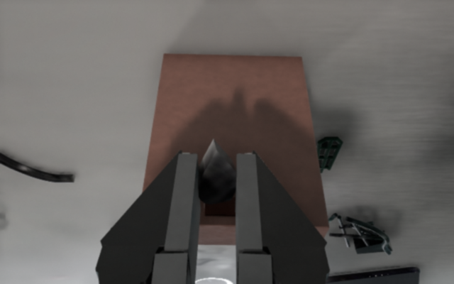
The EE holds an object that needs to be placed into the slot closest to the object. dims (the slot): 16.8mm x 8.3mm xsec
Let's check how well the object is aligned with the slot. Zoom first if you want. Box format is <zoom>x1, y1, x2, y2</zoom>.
<zoom>130, 120, 260, 250</zoom>
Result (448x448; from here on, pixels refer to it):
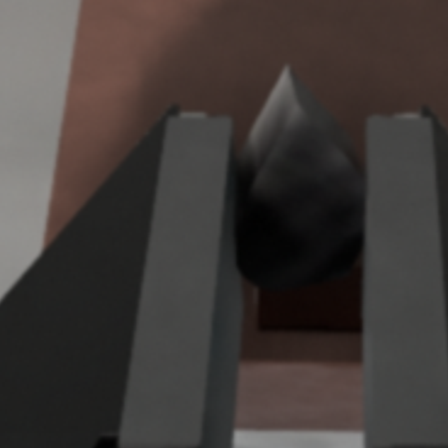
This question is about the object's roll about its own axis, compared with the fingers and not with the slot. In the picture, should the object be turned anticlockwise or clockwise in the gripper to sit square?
clockwise
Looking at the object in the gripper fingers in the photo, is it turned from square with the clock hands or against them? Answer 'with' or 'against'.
against
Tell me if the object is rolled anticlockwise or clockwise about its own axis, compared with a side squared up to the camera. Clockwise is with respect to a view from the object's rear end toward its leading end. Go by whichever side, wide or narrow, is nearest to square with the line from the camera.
anticlockwise
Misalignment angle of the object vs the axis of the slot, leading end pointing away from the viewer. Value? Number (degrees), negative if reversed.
-12
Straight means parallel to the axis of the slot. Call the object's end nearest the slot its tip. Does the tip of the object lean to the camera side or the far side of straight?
It leans to the camera side, by 12°.
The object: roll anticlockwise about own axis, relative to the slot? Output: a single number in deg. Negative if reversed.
11
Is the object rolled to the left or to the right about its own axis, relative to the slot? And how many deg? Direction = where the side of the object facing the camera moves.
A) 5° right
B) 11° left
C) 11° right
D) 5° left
C
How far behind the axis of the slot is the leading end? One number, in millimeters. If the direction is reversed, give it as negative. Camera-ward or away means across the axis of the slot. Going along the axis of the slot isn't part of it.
-3
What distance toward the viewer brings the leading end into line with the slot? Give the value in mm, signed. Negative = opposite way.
-3
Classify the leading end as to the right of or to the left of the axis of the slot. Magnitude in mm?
4 mm left
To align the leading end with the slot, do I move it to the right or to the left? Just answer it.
right
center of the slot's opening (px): [329, 298]
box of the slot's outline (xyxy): [252, 264, 405, 333]
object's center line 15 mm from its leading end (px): [298, 163]
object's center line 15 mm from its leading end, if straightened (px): [297, 190]
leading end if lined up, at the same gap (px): [332, 243]
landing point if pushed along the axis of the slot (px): [296, 322]
